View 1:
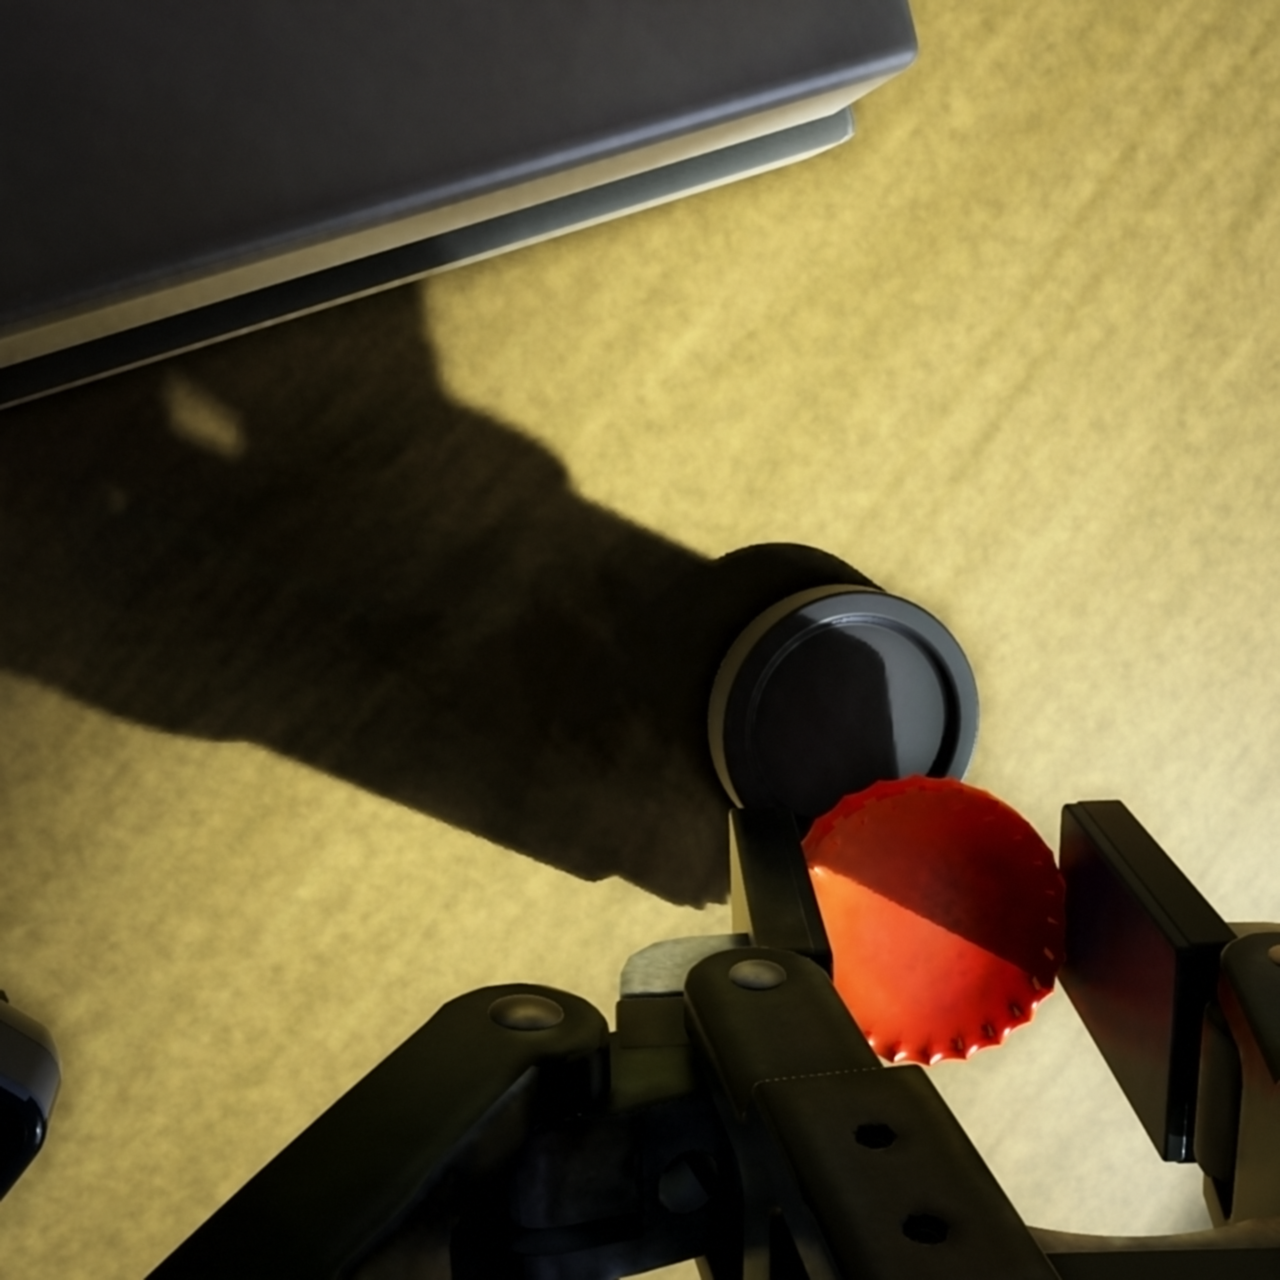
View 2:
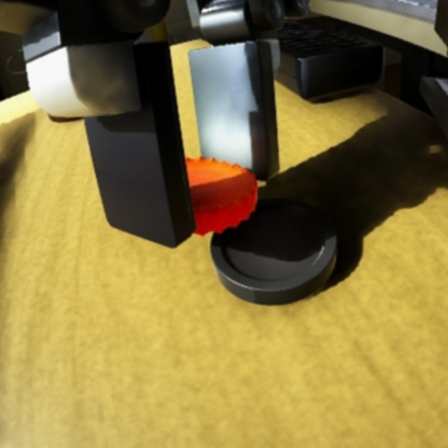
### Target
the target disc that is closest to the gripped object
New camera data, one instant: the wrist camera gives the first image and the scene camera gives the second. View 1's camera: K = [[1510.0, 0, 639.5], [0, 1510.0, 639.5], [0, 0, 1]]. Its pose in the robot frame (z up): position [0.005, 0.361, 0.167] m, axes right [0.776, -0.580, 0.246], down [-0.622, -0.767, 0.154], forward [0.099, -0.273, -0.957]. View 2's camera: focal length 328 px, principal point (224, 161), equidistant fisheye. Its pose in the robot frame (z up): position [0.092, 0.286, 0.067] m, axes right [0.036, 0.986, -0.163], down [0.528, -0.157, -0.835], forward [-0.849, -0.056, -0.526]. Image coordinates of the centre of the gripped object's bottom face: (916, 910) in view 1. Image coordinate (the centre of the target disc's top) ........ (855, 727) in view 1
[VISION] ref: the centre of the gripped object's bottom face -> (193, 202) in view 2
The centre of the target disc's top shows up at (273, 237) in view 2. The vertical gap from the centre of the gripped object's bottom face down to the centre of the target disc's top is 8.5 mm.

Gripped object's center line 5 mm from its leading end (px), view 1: (925, 924)
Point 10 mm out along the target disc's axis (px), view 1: (890, 746)
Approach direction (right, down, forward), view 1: [-0.25, -0.15, 0.96]
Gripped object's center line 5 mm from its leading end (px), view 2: (192, 184)
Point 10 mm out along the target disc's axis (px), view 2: (270, 207)
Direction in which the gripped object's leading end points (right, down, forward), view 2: [0.01, 0.93, 0.38]
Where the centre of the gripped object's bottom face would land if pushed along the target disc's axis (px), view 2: (200, 226)
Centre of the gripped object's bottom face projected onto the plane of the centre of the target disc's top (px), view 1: (886, 887)

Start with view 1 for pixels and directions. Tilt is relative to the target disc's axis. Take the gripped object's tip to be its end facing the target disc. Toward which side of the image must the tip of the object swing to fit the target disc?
Left

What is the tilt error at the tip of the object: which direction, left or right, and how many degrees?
Right, 13°

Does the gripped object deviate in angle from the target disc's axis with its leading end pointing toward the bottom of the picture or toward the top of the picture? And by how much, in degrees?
2° down

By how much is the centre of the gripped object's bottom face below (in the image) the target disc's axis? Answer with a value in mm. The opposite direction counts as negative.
19.7

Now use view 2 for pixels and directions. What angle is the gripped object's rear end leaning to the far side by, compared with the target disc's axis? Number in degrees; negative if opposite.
9

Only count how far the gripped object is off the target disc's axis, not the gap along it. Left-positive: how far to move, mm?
-17.8 mm
